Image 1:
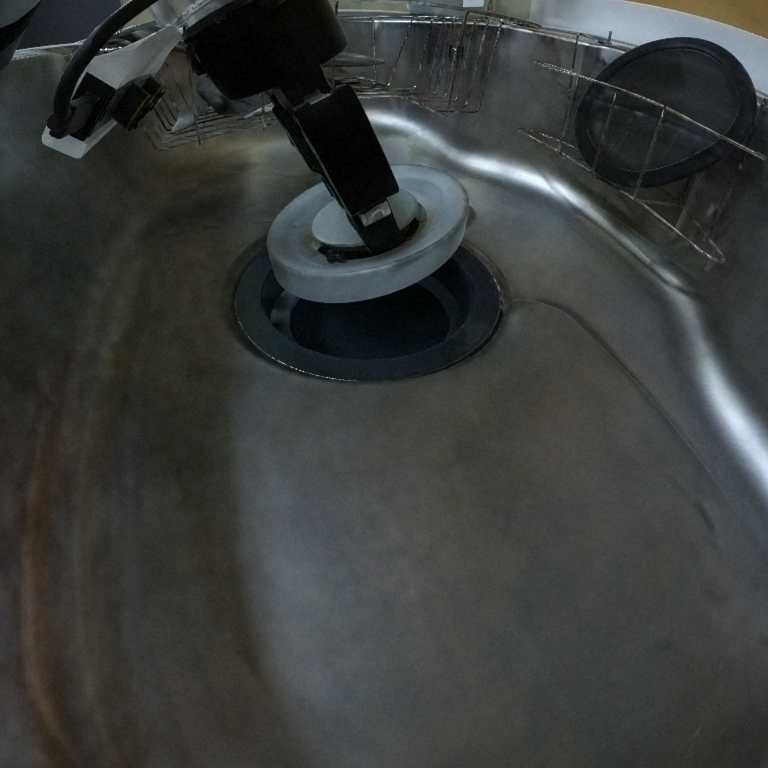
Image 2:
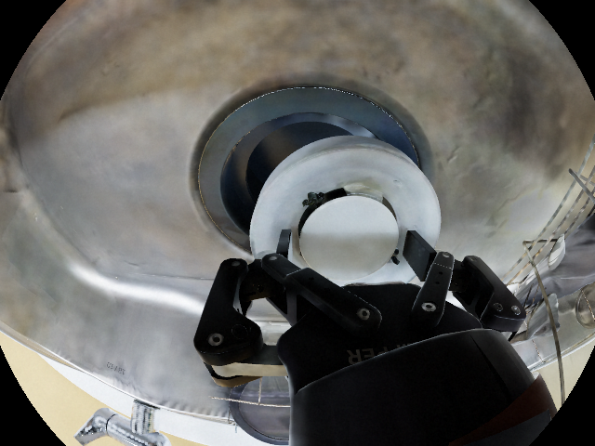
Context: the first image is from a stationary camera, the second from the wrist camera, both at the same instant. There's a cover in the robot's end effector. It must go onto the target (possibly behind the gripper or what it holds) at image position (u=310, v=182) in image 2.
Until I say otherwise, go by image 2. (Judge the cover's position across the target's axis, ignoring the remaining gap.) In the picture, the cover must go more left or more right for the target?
More left

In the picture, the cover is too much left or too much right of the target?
Too much right

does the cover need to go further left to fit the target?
yes

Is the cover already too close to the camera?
No

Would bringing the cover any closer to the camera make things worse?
No

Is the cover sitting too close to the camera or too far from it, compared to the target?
Too far

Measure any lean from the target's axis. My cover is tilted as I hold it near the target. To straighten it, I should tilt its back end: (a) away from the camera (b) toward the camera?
a

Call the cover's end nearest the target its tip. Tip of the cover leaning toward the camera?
No
